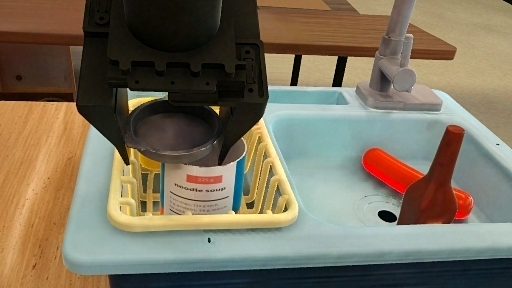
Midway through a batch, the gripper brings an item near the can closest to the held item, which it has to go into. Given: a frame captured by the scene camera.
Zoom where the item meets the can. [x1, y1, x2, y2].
[40, 20, 260, 240]
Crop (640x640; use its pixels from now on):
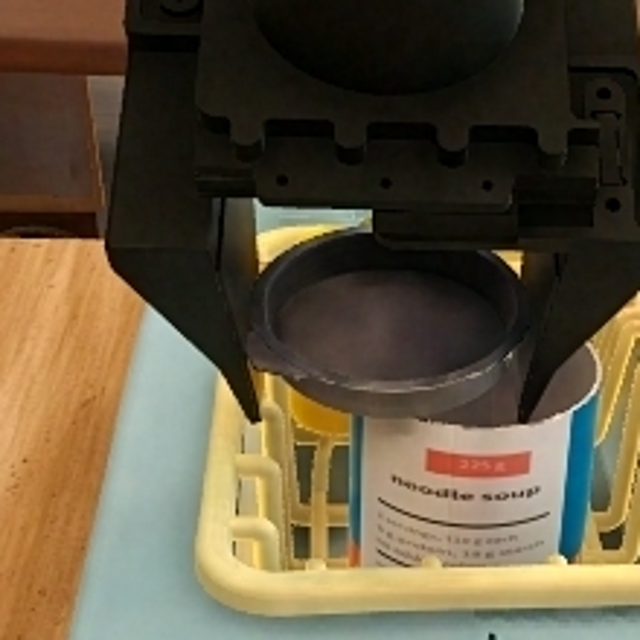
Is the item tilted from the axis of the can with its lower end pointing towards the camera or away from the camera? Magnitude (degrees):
8° away
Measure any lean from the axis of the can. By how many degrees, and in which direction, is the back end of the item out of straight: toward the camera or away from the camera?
8°, toward the camera
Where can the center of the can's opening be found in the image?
[478, 362]
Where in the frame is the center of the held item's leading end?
[391, 339]
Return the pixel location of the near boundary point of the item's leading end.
[384, 418]
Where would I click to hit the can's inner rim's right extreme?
[598, 368]
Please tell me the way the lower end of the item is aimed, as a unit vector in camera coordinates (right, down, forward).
[-0.11, 0.78, 0.61]
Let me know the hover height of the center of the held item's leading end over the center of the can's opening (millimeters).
6.2
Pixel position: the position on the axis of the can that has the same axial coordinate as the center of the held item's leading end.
[479, 340]
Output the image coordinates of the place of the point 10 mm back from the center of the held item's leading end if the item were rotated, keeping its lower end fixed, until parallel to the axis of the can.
[393, 303]
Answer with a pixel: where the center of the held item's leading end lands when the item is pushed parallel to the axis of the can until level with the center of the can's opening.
[391, 361]
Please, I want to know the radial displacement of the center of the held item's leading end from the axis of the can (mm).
21.5
